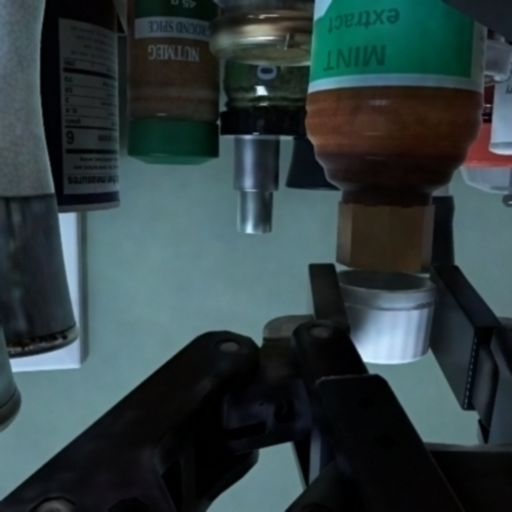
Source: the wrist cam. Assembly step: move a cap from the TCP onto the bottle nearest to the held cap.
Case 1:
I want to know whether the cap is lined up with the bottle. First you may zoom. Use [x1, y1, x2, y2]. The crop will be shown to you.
[290, 230, 470, 410]
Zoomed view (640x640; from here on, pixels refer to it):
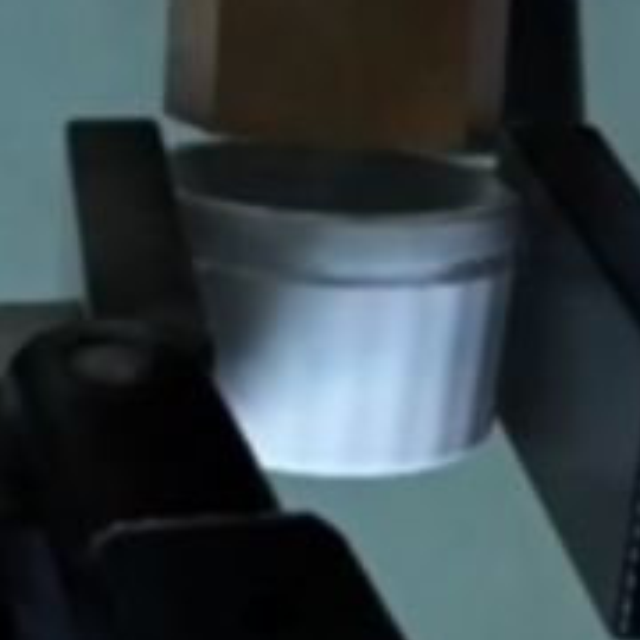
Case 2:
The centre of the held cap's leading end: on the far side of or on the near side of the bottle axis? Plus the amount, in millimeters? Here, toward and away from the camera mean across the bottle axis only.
Far side, 1.5 mm
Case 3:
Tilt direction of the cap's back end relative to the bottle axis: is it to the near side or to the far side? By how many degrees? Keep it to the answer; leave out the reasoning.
Far side, 1 deg
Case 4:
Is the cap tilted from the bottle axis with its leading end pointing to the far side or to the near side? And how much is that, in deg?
Near side, 1 deg
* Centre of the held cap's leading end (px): [322, 175]
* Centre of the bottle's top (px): [329, 121]
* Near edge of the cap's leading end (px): [319, 219]
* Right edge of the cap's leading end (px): [528, 188]
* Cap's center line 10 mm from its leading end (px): [315, 302]
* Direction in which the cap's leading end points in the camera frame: [0.02, -0.98, -0.18]
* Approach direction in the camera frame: [0.02, -0.99, -0.15]
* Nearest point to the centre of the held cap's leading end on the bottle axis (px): [326, 179]
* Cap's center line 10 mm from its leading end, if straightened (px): [315, 303]
